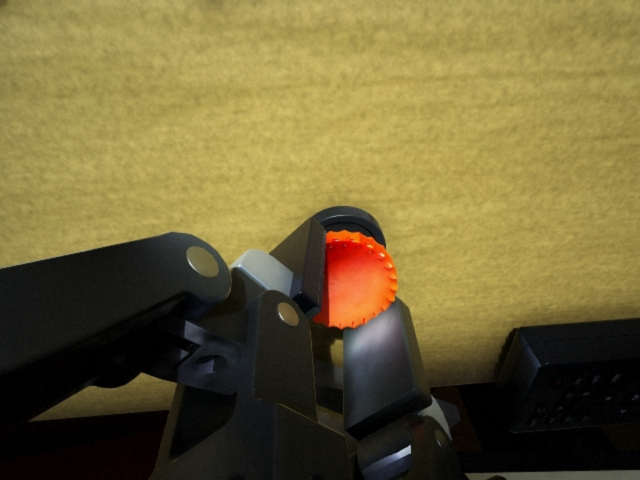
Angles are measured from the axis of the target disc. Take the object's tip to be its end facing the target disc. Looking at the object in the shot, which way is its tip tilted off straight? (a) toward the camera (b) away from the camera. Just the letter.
b
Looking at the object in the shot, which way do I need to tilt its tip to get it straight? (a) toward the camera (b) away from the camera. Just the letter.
a
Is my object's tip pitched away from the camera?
Yes.
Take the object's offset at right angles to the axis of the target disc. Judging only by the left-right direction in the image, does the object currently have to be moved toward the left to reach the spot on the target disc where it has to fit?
No
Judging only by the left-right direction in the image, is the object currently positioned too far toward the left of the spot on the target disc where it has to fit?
Yes
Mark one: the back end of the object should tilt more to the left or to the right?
right
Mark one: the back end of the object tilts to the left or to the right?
left
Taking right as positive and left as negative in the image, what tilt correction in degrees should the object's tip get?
-6°
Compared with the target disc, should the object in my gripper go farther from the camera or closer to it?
It should go farther from the camera.
